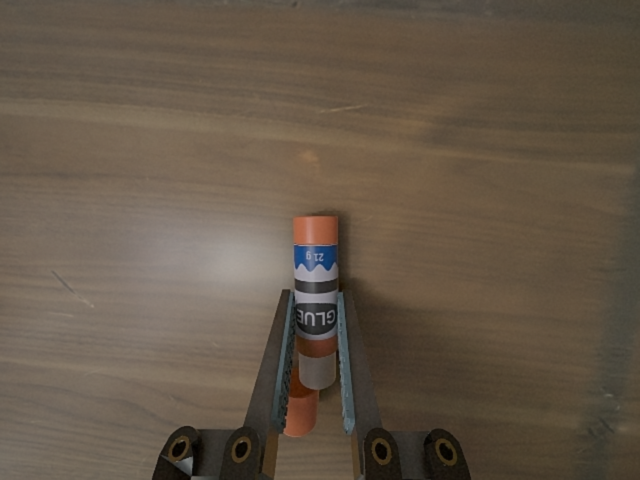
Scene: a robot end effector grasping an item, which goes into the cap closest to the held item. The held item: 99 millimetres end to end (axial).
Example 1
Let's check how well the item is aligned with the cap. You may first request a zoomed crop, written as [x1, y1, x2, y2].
[230, 230, 420, 420]
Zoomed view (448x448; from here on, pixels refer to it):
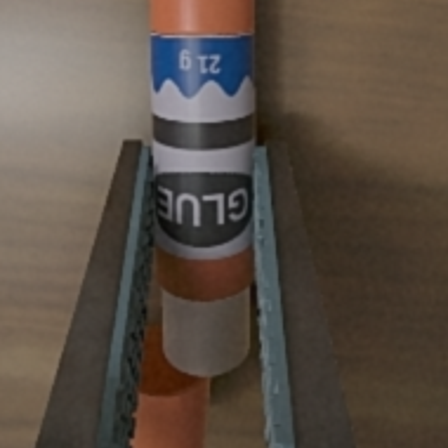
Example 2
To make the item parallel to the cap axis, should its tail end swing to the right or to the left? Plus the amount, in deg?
Right, 5°
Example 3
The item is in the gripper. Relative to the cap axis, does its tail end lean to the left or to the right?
Left
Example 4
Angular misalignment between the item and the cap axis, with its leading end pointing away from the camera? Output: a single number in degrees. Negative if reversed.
+1
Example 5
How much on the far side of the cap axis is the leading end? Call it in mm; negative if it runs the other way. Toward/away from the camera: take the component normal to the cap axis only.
-2
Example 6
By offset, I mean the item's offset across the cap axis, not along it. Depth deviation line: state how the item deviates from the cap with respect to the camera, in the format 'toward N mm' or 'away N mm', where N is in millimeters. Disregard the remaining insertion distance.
toward 2 mm
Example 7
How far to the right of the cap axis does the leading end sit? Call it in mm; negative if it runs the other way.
+11
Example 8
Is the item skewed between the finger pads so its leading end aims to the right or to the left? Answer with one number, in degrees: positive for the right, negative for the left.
0
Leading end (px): [206, 342]
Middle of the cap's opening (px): [163, 357]
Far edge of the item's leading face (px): [206, 313]
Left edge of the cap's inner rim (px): [120, 354]
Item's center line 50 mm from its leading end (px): [204, 159]
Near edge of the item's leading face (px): [205, 376]
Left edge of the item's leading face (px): [163, 343]
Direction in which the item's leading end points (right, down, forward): [0.01, 1.00, 0.08]
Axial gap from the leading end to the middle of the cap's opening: 6 mm
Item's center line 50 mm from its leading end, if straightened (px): [220, 158]
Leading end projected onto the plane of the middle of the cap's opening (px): [204, 364]
